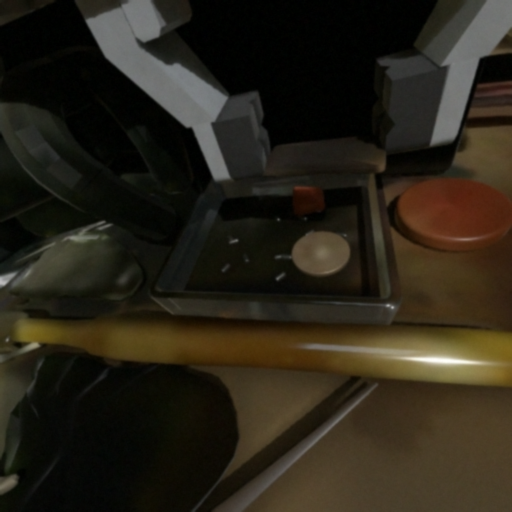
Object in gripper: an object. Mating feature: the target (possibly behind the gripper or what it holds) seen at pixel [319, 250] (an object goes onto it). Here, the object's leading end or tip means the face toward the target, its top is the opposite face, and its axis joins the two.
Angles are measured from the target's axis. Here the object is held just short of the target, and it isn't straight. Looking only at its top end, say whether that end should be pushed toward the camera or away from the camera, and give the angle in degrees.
Toward the camera, 2°

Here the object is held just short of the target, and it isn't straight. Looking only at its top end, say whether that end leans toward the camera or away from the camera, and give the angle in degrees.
Away from the camera, 2°

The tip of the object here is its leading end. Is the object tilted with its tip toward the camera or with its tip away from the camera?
It's tilted 2° with its tip toward the camera.

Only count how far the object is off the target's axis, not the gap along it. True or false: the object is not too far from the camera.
False

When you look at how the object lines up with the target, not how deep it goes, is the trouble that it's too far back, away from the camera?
Yes

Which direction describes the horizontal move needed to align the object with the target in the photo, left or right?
Left
